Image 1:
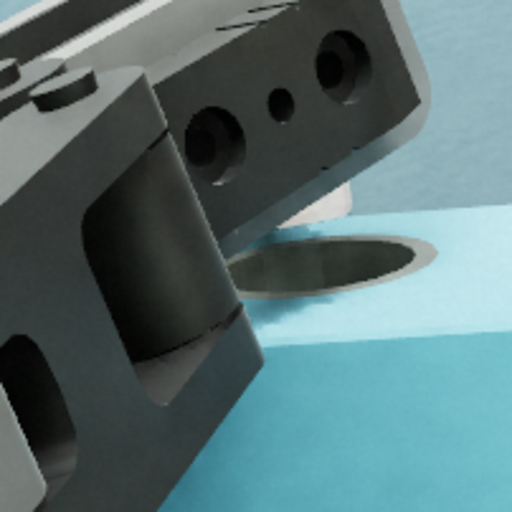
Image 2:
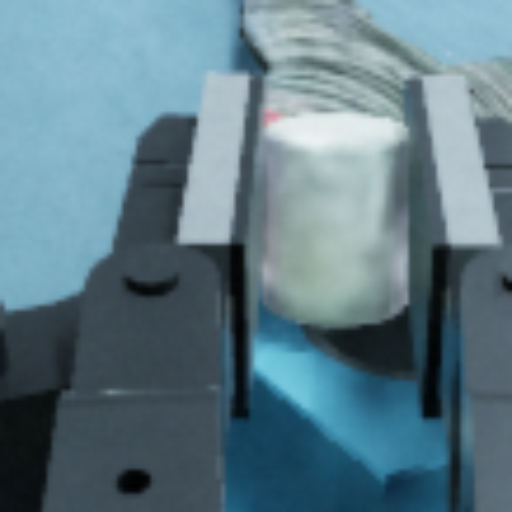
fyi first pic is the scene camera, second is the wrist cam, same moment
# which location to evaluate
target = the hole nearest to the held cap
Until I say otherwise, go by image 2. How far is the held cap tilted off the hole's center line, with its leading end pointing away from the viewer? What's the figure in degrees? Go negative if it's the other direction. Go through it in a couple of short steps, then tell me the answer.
If it were straight, the held cap would be seen about 65° from end-on
It's seen about 71° from end-on
Its back end leans 71 - 65 = 6° away from the viewer, so its leading end points toward the viewer
Final answer: -6
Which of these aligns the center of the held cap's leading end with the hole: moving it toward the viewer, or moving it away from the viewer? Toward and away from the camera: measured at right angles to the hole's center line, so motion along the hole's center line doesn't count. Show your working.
Image 2: leading end at (334, 304), hole at (392, 334)
Image 1: leading end at (259, 227), hole at (316, 265)
Let g be the gap along the axis, d the offset away from image 2's camera, and s the offset to the right in image 2
s ≈ -7.5 mm
In image 2 it looks 2.1 mm out along the axis: 0.9 g + 0.43 d + 0.01 s = 2.1
In image 1 it looks -4.8 mm across the axis (right is positive): 0.83 d + 0.55 s = -4.8
Solving: g = 2.8 mm, d = -0.8 mm
Final answer: Away
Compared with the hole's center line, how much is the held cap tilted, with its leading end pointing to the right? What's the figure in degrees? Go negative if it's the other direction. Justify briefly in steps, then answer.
Leading end at (334, 304)
20 mm back along its center line: (338, 140)
If it were straight, that would be at (363, 147)
The difference has a component of 26.8 px to the left
At about 8.63 px/mm, that's 26.8 / 8.63 = 3.1 mm
Its back end leans asin(3.1 / 20) = 9° that way, so its leading end points to the right
Final answer: 9
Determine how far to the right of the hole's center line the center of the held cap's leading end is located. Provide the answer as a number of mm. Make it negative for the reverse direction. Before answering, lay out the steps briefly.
Leading end at (334, 304), hole at (392, 334)
Gap along the axis ≈ 2.8 mm
Pushed straight in, it lands at (330, 325)
Its miss has a component of 62.5 px to the left
Scale that way ≈ 8.34 px/mm
Offset = 62.5 / 8.34 = 7.5 mm
Final answer: -7.5
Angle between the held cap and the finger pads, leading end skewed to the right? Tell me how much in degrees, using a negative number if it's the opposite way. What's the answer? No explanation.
0
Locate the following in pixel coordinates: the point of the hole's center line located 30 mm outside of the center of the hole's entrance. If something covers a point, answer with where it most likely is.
(439, 98)
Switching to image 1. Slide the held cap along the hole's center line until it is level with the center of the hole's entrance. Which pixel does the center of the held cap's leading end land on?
(263, 257)
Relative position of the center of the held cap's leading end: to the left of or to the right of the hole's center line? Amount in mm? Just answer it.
4.7 mm left
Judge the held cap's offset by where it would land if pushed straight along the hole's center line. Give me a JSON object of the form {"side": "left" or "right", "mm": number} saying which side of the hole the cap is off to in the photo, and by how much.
{"side": "left", "mm": 4.7}
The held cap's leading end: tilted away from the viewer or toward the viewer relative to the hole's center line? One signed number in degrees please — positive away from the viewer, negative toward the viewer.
-10
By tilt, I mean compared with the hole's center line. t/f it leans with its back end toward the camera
false
